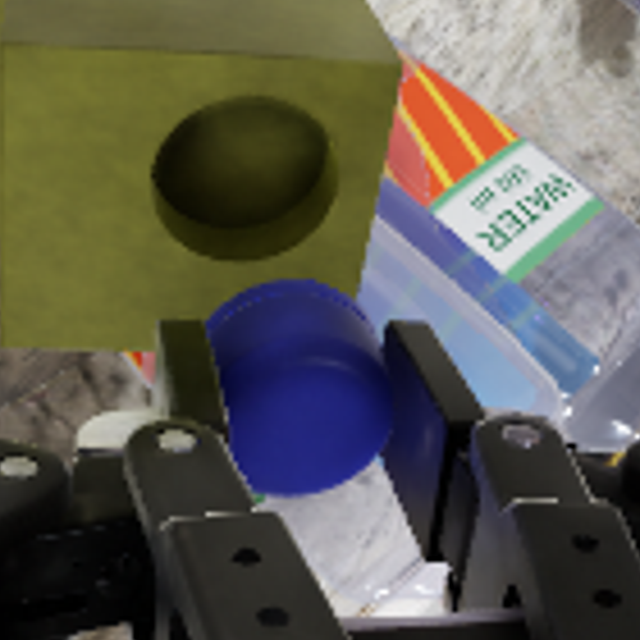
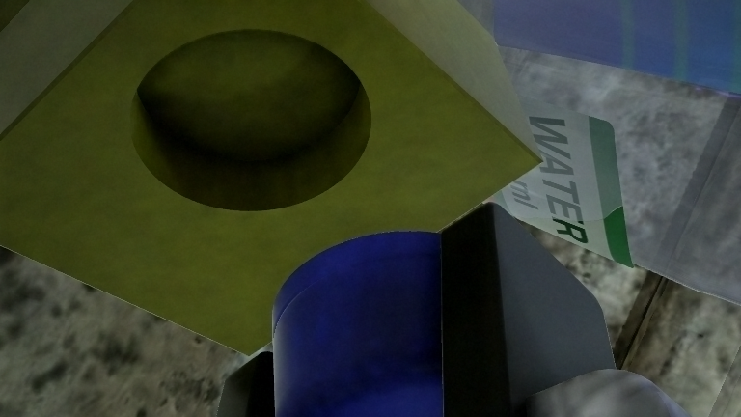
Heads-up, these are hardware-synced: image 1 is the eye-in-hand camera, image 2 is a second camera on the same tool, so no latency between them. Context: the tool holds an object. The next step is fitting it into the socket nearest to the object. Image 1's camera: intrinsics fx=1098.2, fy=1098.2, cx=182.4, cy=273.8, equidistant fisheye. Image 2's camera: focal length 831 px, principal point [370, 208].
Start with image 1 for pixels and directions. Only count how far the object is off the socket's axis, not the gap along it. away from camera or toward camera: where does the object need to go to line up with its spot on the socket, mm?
toward camera, 18.3 mm
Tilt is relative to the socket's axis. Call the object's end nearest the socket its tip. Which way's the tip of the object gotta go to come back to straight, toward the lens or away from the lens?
Toward
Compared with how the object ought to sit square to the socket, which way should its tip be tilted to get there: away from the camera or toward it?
Toward it
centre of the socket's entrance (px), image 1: [245, 182]
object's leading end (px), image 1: [284, 360]
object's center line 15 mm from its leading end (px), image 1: [298, 418]
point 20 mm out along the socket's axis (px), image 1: [260, 247]
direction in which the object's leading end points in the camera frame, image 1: [-0.06, -0.52, 0.85]
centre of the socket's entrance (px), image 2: [253, 129]
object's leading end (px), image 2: [395, 312]
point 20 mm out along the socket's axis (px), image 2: [261, 239]
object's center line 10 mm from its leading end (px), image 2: [404, 379]
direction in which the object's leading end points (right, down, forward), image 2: [-0.09, -0.71, 0.70]
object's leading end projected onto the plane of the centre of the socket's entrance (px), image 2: [366, 168]
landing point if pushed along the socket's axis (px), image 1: [264, 268]
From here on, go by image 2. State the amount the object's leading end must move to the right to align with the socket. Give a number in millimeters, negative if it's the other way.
-15.1
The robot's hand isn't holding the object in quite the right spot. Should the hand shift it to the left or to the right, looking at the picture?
It should shift it to the left.
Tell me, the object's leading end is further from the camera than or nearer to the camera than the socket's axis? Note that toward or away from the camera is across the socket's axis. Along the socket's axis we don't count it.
further
